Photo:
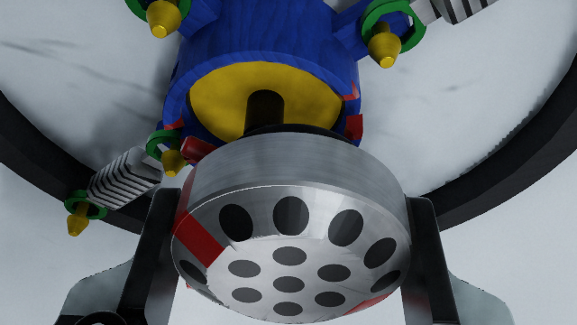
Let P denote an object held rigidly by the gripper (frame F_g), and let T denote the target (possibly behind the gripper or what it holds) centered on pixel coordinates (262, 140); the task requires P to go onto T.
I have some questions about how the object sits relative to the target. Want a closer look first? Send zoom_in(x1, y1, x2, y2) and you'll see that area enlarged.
zoom_in(130, 15, 440, 325)
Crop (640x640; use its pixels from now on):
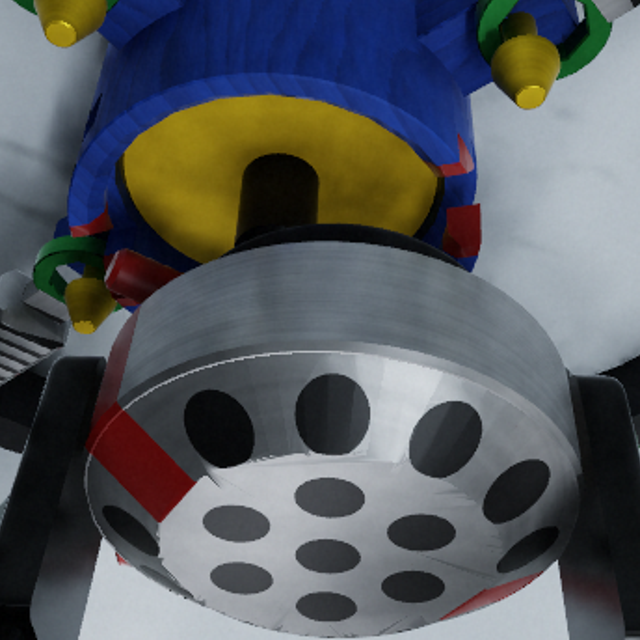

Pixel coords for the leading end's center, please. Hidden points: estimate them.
[338, 344]

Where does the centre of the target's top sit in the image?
[274, 259]

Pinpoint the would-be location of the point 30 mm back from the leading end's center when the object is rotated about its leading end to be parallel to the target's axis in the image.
[333, 533]

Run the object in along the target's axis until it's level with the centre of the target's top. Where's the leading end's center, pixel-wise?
[339, 300]

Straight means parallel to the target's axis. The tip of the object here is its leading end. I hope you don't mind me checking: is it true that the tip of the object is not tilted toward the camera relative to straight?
Yes

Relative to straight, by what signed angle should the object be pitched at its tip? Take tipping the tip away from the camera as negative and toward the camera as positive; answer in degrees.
+6°

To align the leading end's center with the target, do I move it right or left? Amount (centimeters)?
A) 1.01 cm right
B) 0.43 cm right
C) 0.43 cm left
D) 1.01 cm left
D

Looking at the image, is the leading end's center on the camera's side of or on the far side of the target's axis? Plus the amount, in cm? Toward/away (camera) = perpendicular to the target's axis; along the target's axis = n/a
far side, 0.86 cm

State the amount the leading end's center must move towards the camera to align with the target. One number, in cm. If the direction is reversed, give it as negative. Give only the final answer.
0.86

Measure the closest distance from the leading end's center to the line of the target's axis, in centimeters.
1.32 cm
